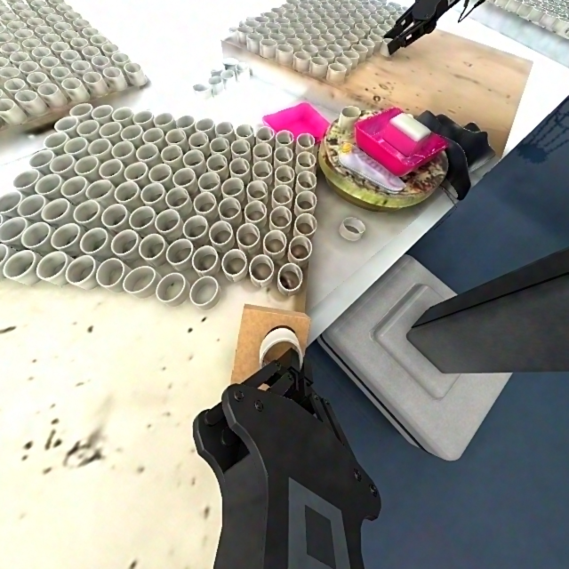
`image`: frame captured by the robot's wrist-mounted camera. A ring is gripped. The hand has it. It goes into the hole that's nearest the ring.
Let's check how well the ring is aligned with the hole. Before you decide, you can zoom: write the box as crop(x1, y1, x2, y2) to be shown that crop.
crop(230, 300, 330, 400)
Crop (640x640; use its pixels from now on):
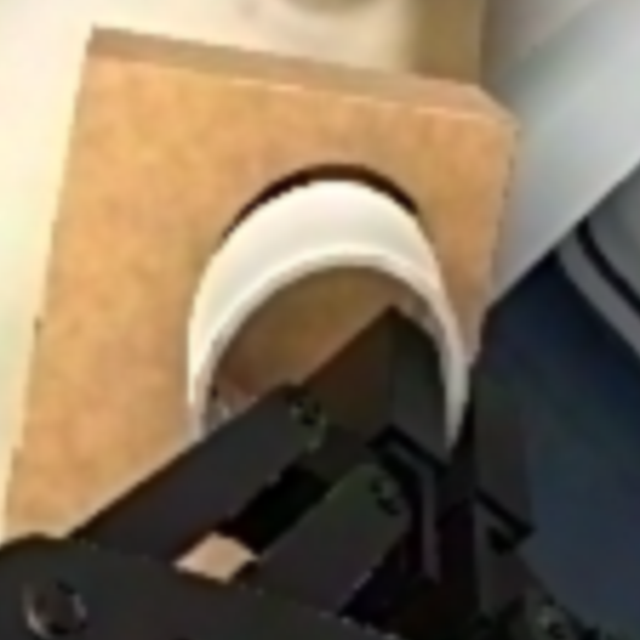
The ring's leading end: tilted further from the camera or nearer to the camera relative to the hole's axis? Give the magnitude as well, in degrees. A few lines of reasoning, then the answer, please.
If it were straight, the ring would be seen about 21° from end-on
It's seen about 28° from end-on
Its tail end leans 28 - 21 = 7° further from the camera, so its leading end points nearer to the camera
So: nearer, 7°
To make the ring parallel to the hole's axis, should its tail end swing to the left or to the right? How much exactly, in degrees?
right, 4°
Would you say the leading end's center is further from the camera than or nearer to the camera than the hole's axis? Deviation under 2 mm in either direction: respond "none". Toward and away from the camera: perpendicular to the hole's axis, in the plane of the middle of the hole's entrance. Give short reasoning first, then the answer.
Leading end at [314, 321], hole at [319, 303]
Gap along the axis ≈ 12.4 mm
Pushed straight in, it lands at [303, 286]
Its miss has a component of 21.7 px nearer to the camera
Scale that way ≈ 7.93 px/mm
Offset = 21.7 / 7.93 = 2.7 mm
So: nearer
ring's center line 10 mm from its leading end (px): [322, 367]
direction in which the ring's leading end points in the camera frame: [-0.10, -0.20, 0.97]
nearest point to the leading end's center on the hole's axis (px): [331, 340]
